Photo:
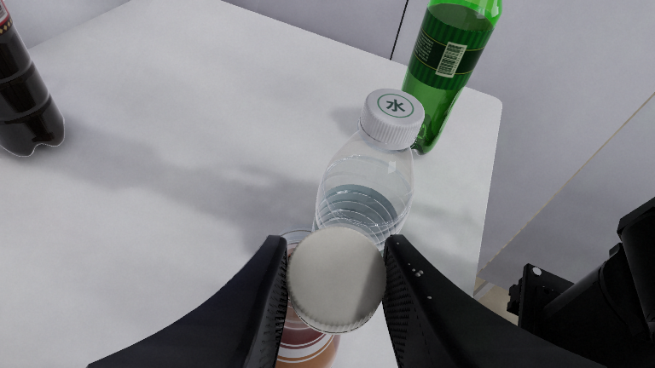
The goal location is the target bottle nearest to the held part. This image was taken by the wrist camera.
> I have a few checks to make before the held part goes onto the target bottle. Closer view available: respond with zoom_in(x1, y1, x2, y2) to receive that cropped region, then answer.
zoom_in(190, 118, 440, 368)
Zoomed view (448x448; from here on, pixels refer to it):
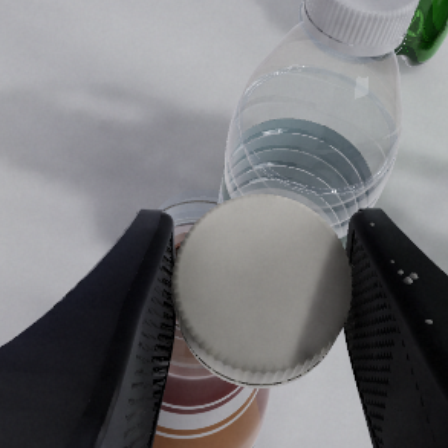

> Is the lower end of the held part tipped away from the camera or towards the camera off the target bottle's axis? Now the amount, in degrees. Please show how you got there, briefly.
Lower end at [259, 299]
10 mm back along its center line: [261, 284]
If it were straight, that would be at [267, 275]
The difference has a component of 10.1 px towards the camera
At about 5.11 px/mm, that's 10.1 / 5.11 = 2.0 mm
Its top leans asin(2.0 / 10) = 12° that way, so its lower end points away from the camera
Answer: away, 12°

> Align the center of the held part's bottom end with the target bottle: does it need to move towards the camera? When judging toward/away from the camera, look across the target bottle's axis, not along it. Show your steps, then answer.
Lower end at [259, 299], target bottle at [205, 238]
Gap along the axis ≈ 7.5 mm
Pushed straight on, it lands at [253, 315]
Its miss has a component of 62.7 px towards the camera
Scale that way ≈ 4.43 px/mm
Offset = 62.7 / 4.43 = 14.2 mm
Answer: no

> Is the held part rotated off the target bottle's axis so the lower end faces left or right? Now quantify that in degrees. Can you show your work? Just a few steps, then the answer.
Lower end at [259, 299]
10 mm back along its center line: [261, 284]
If it were straight, that would be at [267, 275]
The difference has a component of 4.4 px left
At about 5.63 px/mm, that's 4.4 / 5.63 = 0.8 mm
Its top leans asin(0.8 / 10) = 5° that way, so its lower end points right
Answer: right, 5°

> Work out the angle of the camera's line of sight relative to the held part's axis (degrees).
15°

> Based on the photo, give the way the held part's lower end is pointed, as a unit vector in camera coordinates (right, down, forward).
[-0.01, 0.50, 0.87]

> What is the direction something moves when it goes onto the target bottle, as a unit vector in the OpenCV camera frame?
[-0.13, 0.64, 0.76]

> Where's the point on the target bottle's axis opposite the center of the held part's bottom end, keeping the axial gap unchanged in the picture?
[209, 220]
